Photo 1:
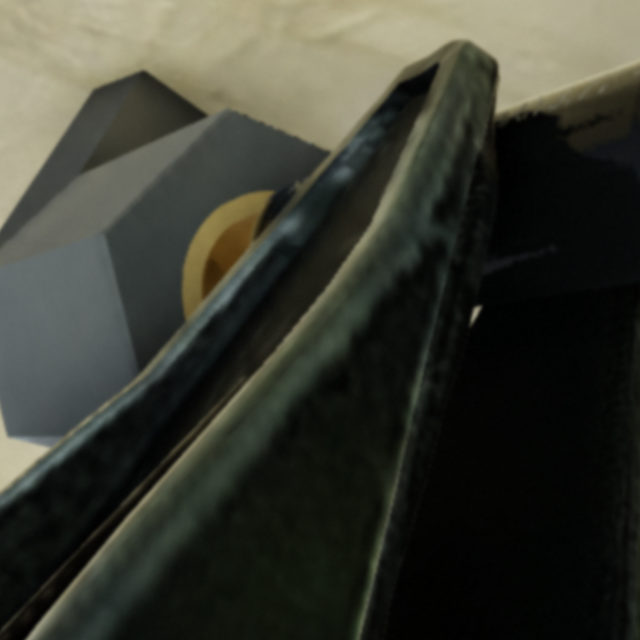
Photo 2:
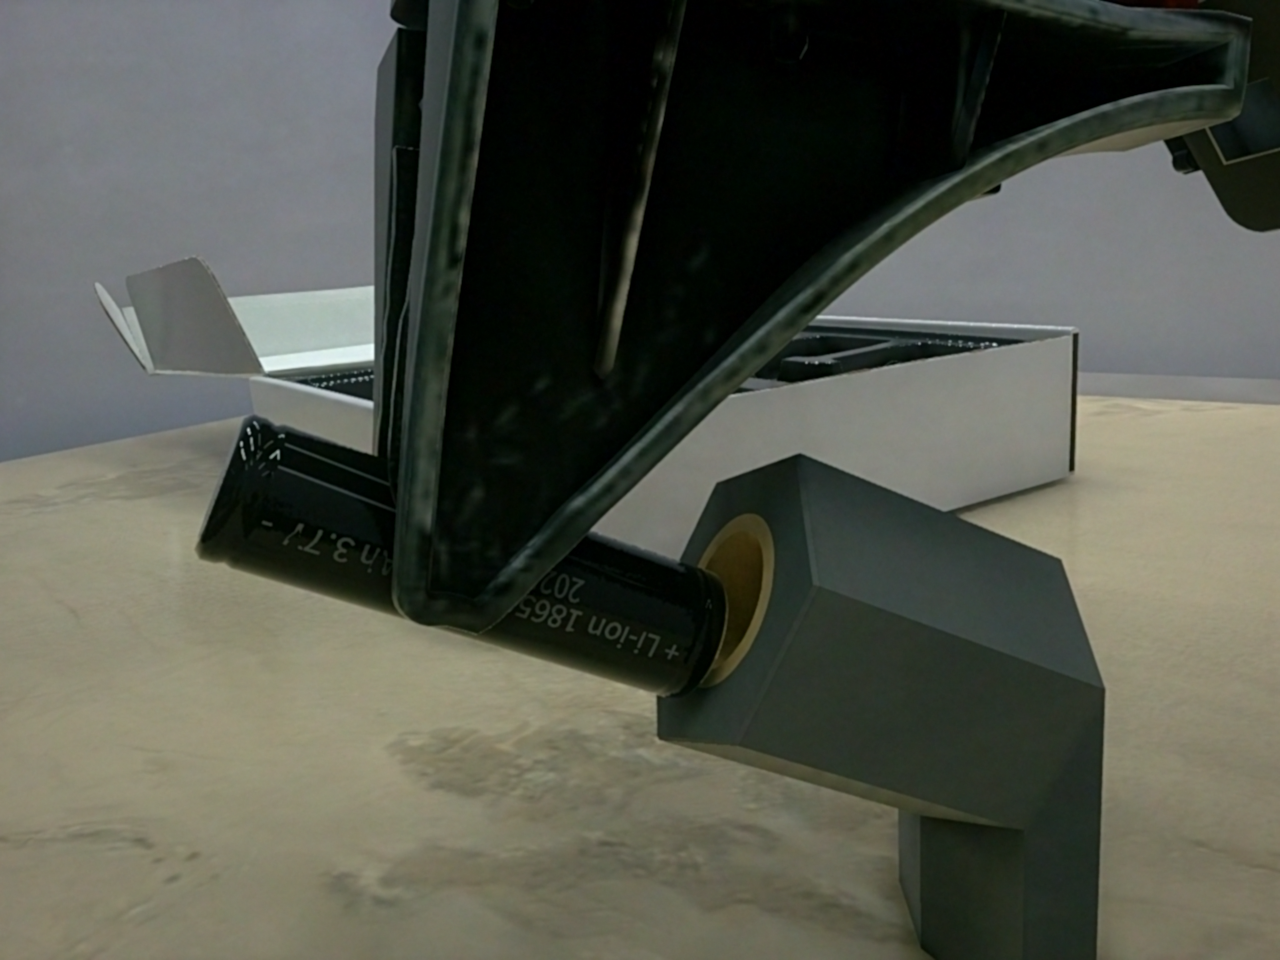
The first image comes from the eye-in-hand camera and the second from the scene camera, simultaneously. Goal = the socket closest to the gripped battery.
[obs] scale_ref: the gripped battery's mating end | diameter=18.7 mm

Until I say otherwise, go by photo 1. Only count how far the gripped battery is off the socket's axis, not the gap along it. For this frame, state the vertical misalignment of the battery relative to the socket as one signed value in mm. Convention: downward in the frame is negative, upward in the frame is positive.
+3.7 mm
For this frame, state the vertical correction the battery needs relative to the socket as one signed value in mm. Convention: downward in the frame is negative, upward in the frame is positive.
-3.7 mm
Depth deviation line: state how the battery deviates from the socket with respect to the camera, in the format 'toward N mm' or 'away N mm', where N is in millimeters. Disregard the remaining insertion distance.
away 5.1 mm
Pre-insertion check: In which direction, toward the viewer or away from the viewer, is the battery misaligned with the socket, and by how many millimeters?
Away from the viewer, 5.1 mm
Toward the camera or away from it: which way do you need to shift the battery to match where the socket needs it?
Toward
